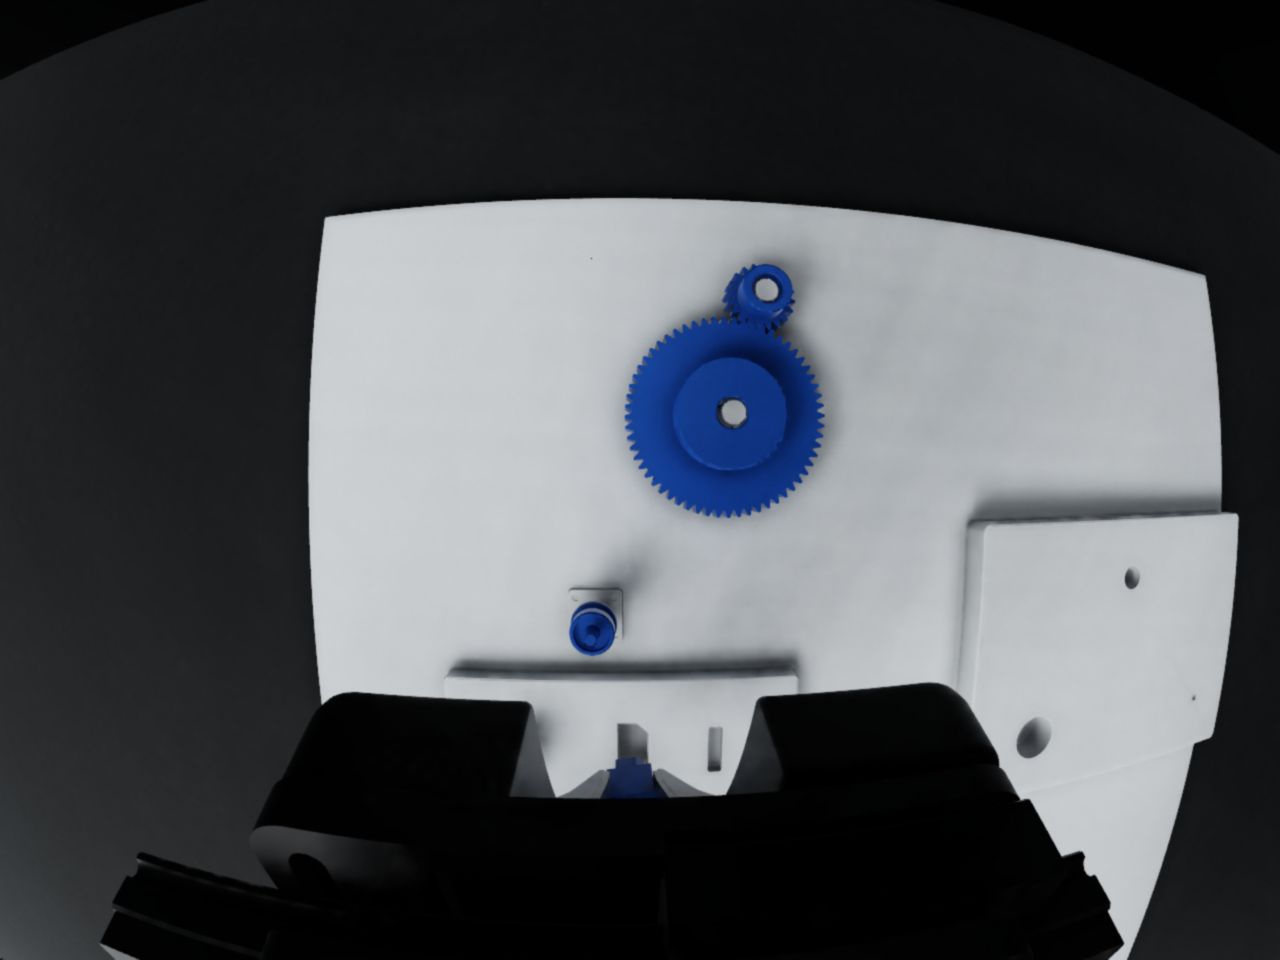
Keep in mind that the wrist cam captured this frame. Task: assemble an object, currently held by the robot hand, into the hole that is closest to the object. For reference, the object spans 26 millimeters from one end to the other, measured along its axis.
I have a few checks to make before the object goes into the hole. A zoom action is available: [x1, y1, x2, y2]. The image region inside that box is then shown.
[570, 670, 720, 820]
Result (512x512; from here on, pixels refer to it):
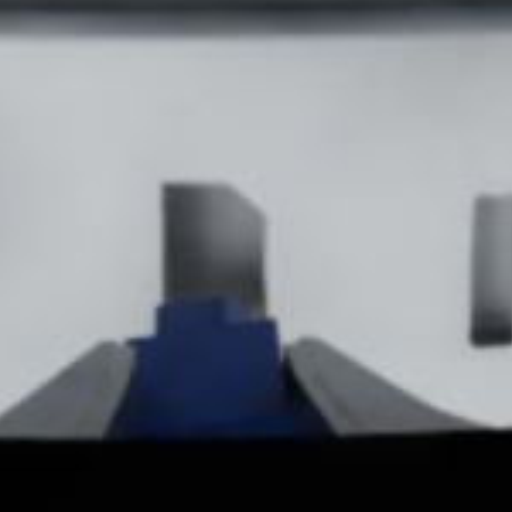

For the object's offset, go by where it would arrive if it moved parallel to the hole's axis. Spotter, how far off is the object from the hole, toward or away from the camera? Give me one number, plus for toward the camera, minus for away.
+2.4 mm

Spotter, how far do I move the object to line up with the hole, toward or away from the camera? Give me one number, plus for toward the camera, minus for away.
-2.4 mm
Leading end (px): [218, 384]
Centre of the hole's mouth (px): [215, 271]
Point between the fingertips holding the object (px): [200, 385]
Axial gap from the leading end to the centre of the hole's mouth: 29.7 mm
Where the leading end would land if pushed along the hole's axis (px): [213, 248]
